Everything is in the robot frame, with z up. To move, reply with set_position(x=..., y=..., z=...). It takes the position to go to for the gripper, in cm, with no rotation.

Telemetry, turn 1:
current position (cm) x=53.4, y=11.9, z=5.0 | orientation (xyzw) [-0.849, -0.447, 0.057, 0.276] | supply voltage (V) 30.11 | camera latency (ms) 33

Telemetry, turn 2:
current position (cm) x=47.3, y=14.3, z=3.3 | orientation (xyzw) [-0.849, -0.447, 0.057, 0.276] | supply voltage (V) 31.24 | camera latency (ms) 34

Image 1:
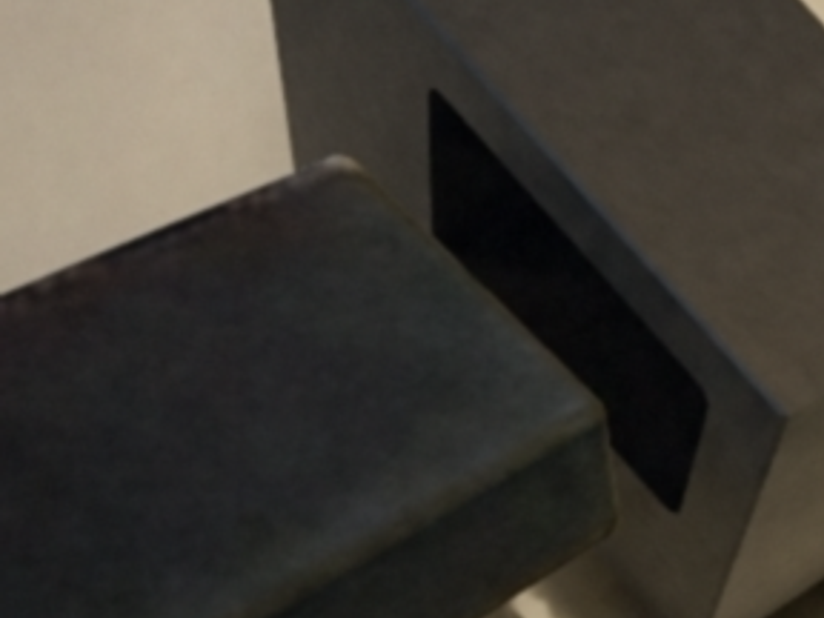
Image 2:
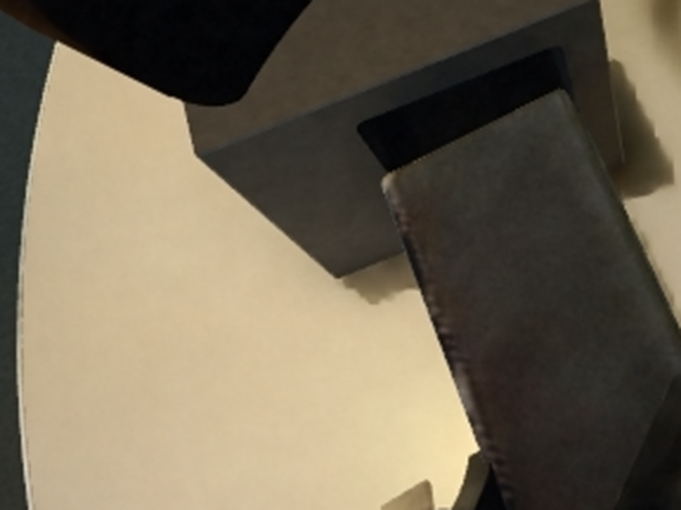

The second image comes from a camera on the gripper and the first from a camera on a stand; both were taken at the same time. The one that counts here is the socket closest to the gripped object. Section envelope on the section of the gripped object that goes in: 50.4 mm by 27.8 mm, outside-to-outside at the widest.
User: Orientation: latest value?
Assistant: [-0.849, -0.447, 0.057, 0.276]
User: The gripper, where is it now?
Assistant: x=47.3, y=14.3, z=3.3
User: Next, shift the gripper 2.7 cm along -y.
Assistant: set_position(x=47.3, y=11.6, z=3.3)
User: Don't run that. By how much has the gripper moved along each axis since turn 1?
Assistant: x=-6.1, y=2.4, z=-1.7
